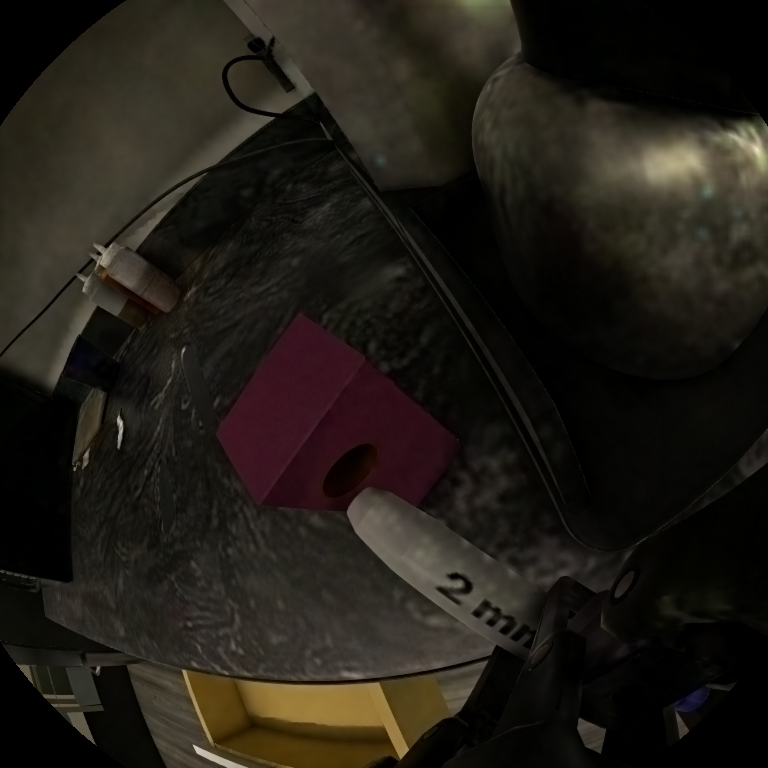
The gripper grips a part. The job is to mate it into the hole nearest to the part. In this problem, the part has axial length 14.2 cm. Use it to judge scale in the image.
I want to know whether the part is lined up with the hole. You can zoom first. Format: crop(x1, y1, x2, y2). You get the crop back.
crop(220, 360, 520, 660)
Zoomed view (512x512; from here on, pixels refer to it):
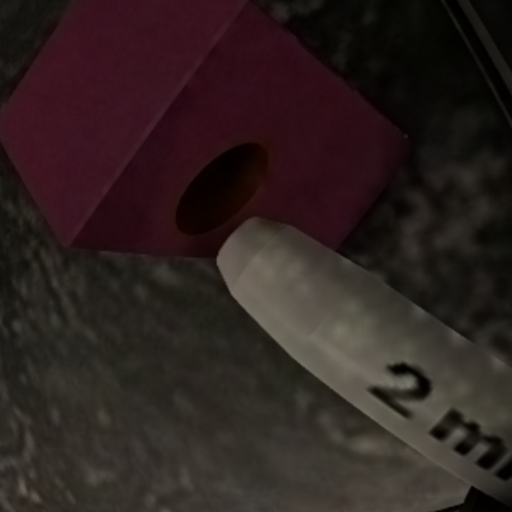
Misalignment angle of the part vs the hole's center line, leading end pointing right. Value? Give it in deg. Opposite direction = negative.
-6
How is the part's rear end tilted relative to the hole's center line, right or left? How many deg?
Right, 6 degrees
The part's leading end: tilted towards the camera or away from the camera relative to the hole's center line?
Towards
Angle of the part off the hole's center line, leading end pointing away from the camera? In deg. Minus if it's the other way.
-7
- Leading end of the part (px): [235, 240]
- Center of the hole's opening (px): [223, 190]
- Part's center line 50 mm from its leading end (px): [478, 413]
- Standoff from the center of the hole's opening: 8.9 mm
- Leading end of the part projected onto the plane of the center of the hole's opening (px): [203, 206]
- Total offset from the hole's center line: 4.7 mm
